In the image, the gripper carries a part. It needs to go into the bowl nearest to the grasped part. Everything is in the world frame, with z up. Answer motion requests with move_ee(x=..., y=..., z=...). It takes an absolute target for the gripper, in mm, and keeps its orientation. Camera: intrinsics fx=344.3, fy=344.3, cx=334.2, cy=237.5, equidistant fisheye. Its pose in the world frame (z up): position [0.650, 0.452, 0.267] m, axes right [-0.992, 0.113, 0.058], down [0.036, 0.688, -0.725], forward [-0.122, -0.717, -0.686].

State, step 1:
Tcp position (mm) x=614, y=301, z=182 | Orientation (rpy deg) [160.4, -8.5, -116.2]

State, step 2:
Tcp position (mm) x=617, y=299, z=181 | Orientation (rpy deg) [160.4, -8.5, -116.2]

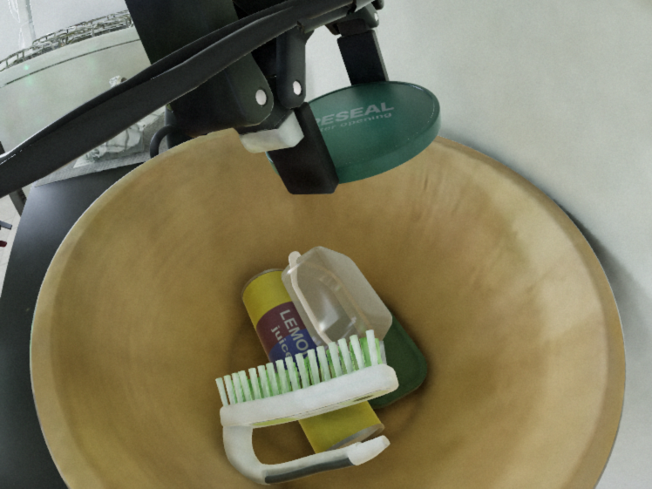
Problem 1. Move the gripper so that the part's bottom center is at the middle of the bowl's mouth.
move_ee(x=625, y=335, z=138)
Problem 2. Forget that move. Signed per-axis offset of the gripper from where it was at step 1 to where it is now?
x=3, y=-2, z=-1
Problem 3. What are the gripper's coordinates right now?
x=617, y=299, z=181
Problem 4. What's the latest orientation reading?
[160.4, -8.5, -116.2]
